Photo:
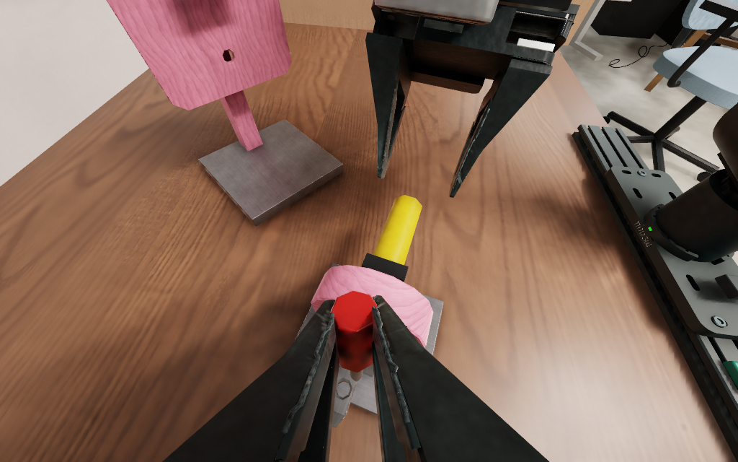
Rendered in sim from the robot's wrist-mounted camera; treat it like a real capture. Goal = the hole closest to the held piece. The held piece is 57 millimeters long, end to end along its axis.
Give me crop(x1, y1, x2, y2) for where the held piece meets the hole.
crop(300, 330, 400, 430)
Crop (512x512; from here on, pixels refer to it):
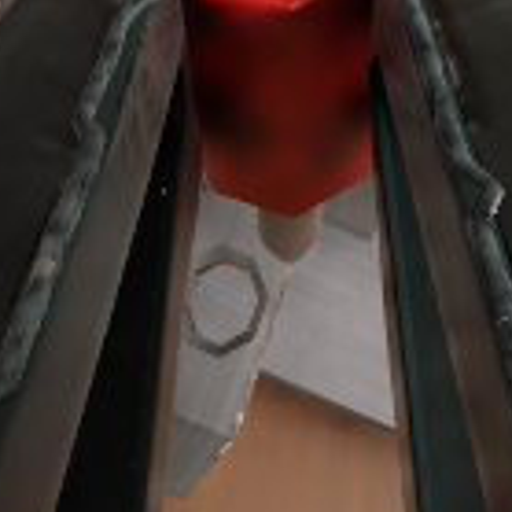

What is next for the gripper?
Tilt the held piece's tail end 16° down in the image, pivoting on its leading end. Shift the held piece 0.70 cm left and 0.32 cm down in the image. Then guide it straight in.

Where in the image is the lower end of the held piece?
[289, 250]

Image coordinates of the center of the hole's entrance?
[219, 299]

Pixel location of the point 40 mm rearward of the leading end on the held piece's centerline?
[284, 29]

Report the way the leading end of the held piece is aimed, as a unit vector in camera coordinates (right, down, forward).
[-0.02, 0.76, 0.65]

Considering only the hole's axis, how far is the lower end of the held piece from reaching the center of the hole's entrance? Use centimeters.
Unclear when looking along the axis: about 1.10 to 2.80 cm. A side view would help.

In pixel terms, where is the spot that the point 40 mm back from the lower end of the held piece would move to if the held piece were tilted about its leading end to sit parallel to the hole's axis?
[284, 201]

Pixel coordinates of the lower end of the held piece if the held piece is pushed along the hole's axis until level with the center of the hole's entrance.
[291, 262]
